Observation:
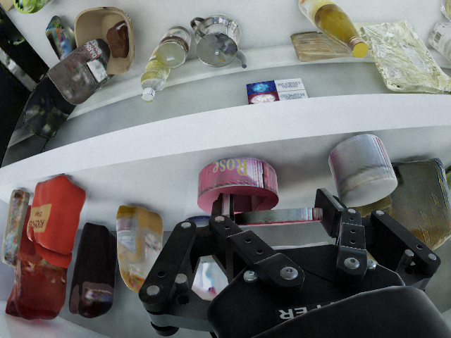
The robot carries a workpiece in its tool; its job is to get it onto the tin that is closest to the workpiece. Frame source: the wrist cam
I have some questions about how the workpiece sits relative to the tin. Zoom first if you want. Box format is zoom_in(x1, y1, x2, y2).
zoom_in(140, 68, 410, 338)
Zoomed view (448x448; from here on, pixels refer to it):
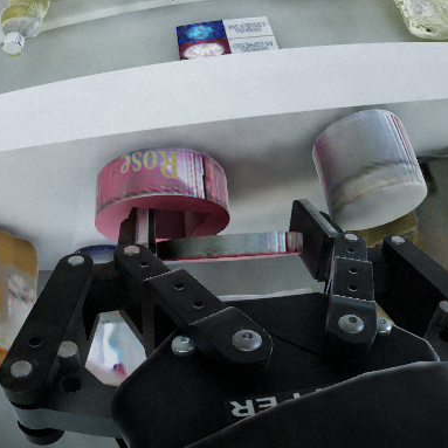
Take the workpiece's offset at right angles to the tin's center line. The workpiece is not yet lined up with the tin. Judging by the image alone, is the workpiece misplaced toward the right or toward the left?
Toward the right
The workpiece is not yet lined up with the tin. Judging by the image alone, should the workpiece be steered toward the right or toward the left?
Toward the left
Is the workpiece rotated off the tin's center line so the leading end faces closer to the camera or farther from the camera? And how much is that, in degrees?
closer, 15°
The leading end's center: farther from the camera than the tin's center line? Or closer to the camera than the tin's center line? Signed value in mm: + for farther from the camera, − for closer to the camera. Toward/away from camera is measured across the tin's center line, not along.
-8.3
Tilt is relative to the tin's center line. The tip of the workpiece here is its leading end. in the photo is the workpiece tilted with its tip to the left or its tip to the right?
right
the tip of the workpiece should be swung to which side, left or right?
left
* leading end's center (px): (229, 240)
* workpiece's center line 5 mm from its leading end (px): (229, 251)
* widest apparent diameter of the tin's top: 136 px
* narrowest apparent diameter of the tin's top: 52 px
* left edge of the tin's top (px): (96, 229)
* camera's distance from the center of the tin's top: 17.7 cm
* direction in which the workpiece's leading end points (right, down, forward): [-0.01, -0.96, 0.28]
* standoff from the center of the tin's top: 13.4 mm
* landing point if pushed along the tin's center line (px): (225, 213)
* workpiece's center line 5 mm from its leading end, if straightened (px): (230, 251)
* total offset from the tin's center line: 31.5 mm
